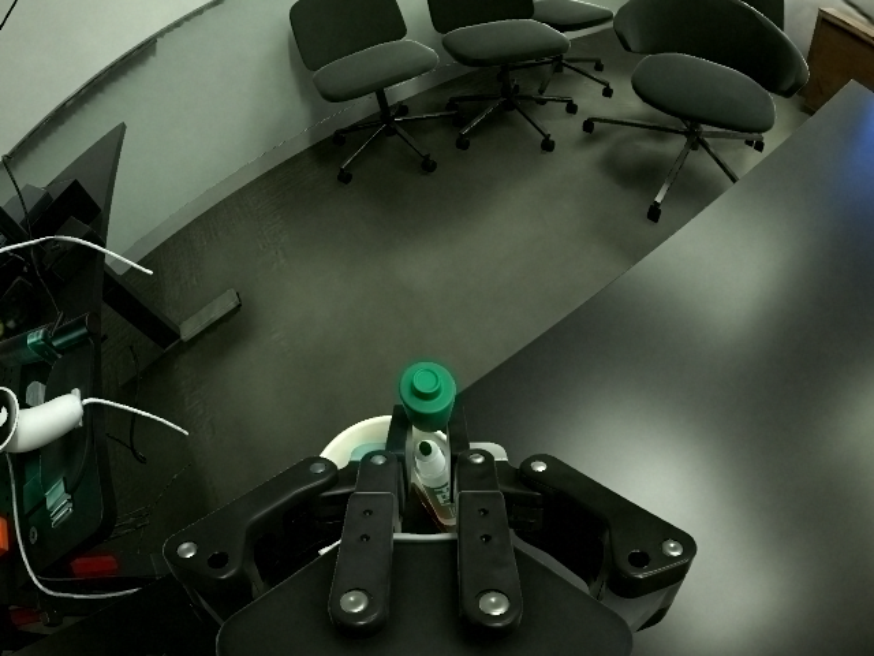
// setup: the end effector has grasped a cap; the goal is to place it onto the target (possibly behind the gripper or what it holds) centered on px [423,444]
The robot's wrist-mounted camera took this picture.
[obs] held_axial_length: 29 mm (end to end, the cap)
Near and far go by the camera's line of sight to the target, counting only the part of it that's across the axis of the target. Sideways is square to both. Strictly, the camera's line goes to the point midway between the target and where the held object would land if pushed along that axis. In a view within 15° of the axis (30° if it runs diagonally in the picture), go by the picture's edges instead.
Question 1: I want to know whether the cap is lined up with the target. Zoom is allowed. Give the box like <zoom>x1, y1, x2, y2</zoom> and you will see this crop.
<zoom>360, 340, 500, 480</zoom>
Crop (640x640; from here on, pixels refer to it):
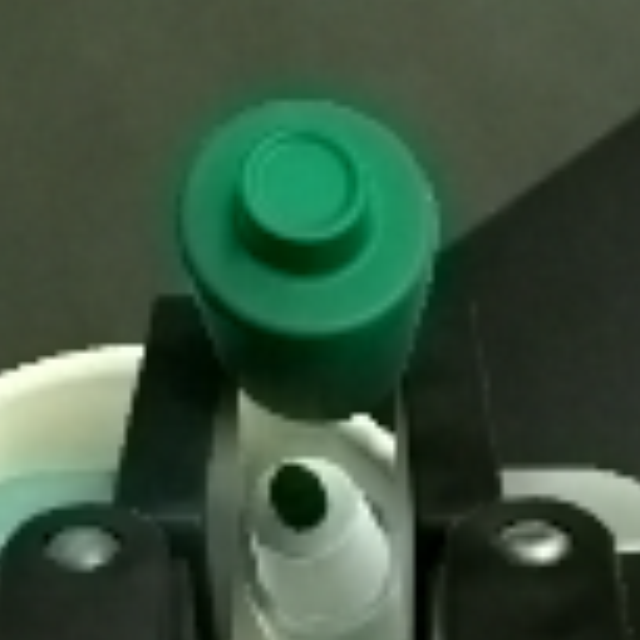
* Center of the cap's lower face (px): (312, 330)
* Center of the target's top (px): (290, 479)
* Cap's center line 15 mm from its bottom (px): (307, 254)
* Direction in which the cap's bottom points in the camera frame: [0.01, 0.56, 0.83]
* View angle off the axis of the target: 20.7°
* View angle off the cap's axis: 22.3°
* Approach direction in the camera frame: [0.18, 0.54, 0.83]
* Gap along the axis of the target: 27 mm
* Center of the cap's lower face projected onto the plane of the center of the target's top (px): (369, 434)

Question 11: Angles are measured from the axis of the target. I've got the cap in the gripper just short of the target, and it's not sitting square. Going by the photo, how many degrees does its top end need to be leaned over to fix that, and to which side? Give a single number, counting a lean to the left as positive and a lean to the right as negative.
8.9°

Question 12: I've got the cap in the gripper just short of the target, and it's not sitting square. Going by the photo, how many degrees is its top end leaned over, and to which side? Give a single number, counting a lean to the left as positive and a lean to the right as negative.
-8.9°
